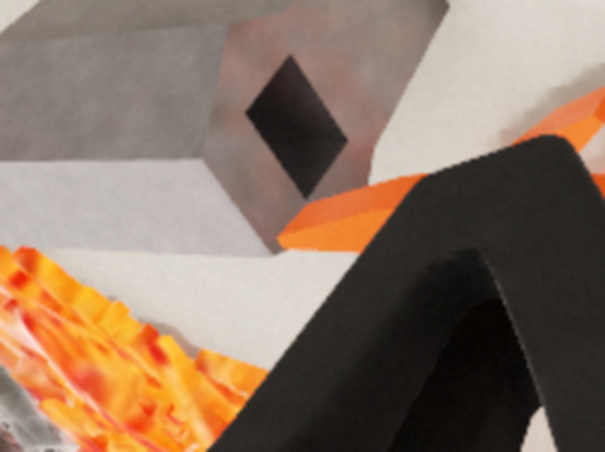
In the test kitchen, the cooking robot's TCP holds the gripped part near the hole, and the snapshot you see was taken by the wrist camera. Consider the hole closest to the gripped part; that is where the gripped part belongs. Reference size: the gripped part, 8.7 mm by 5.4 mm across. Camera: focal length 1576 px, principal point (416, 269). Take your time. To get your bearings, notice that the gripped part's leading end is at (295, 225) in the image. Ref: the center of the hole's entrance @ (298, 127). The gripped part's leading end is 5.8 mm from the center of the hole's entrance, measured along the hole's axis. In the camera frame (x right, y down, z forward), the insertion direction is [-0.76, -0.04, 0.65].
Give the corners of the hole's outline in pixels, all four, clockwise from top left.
(290, 53), (348, 141), (306, 200), (244, 112)
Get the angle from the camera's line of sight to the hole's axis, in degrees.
45.0
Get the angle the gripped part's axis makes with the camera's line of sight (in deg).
45.1
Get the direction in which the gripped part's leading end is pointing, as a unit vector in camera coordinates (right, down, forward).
[-0.76, -0.03, 0.65]
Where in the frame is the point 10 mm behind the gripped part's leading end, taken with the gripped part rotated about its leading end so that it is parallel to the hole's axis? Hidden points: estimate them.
(370, 227)
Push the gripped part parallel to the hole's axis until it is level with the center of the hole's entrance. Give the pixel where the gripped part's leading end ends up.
(254, 223)
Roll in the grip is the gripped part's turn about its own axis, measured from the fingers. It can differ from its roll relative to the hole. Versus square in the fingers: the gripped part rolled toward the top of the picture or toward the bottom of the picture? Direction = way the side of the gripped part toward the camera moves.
up
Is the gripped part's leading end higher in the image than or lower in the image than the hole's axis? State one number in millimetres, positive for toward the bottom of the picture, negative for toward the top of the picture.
10
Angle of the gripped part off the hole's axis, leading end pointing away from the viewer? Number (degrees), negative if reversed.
-0.3
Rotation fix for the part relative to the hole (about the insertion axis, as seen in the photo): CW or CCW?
CCW
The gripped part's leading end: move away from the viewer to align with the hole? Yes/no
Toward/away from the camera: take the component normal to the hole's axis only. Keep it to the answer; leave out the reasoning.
yes
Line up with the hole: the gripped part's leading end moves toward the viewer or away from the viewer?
away
